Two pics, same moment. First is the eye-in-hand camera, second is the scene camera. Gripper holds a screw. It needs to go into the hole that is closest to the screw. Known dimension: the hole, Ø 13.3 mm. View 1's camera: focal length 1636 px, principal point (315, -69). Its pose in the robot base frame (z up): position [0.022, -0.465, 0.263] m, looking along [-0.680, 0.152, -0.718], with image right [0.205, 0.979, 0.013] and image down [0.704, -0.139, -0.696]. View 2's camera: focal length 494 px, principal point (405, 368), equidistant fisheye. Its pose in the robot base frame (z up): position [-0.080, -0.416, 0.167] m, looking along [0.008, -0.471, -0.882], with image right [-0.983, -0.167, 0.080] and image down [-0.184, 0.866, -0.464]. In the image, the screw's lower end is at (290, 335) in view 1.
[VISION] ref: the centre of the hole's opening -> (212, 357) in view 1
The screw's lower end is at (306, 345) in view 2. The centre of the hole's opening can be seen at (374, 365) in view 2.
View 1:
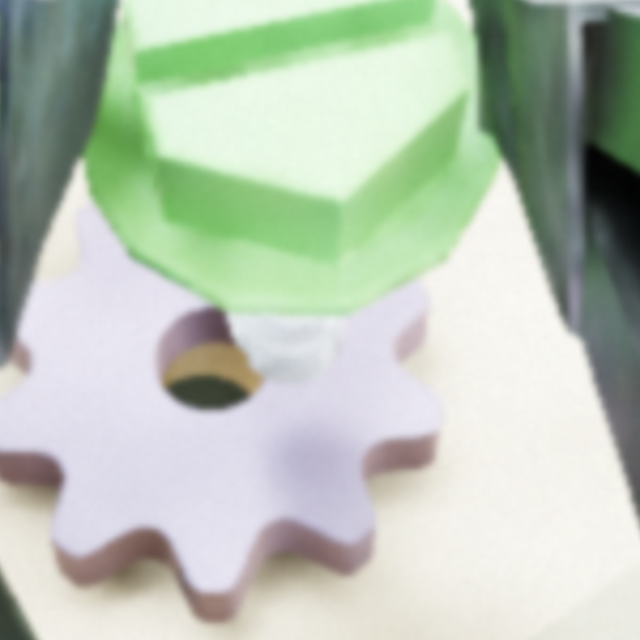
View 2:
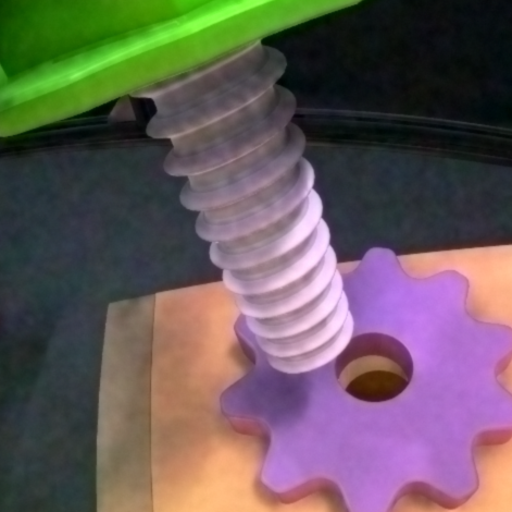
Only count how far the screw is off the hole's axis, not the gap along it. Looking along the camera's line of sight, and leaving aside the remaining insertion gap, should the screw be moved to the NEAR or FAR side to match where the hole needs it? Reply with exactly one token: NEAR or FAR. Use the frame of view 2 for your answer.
FAR
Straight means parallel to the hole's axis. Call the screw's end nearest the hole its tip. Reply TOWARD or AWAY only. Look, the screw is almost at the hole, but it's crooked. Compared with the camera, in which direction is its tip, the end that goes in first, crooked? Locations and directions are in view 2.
TOWARD
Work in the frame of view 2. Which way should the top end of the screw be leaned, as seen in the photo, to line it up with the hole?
Right
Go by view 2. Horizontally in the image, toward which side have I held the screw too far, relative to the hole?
The left.
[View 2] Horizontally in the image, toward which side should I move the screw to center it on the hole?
The right.
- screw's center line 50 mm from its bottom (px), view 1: (299, 105)
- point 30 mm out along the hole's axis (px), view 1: (202, 208)
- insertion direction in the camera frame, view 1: [-0.01, 0.70, 0.72]
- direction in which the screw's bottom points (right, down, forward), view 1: [-0.03, 0.57, 0.82]
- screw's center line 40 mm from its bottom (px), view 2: (197, 73)
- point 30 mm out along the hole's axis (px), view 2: (380, 247)
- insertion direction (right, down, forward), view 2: [-0.08, 0.46, 0.88]
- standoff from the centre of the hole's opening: 16 mm
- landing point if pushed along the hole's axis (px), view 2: (316, 395)
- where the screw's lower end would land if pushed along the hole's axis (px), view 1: (290, 410)
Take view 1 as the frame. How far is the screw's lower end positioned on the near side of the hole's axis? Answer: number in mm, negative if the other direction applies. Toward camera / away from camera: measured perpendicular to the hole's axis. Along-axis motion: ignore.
7
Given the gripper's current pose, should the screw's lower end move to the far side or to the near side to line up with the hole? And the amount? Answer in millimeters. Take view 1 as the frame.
far side, 7 mm
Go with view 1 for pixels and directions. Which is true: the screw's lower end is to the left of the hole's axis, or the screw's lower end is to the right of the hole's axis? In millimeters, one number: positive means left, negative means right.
-9
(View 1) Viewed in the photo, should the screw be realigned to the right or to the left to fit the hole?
Left
